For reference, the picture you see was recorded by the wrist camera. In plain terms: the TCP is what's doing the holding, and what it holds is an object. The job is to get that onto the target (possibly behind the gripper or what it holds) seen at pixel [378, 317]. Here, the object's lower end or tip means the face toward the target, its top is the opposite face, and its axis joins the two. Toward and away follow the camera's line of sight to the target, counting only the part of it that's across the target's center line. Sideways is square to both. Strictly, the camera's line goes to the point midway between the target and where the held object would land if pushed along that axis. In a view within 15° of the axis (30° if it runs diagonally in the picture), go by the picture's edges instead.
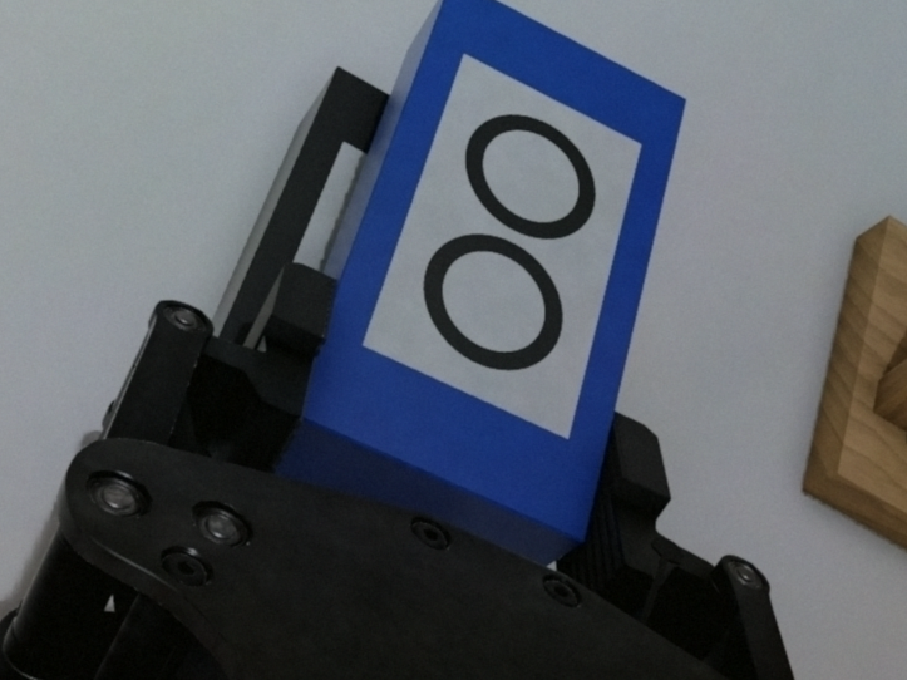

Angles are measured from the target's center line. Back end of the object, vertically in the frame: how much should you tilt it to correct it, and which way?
3°, down
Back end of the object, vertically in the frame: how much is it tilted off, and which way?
3°, up
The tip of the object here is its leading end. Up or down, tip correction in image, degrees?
Up 3°
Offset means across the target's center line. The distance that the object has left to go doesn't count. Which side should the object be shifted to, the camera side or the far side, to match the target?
The camera side, 9 mm.
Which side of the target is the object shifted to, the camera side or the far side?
The far side, 9 mm.
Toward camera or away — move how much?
9 mm toward the camera.
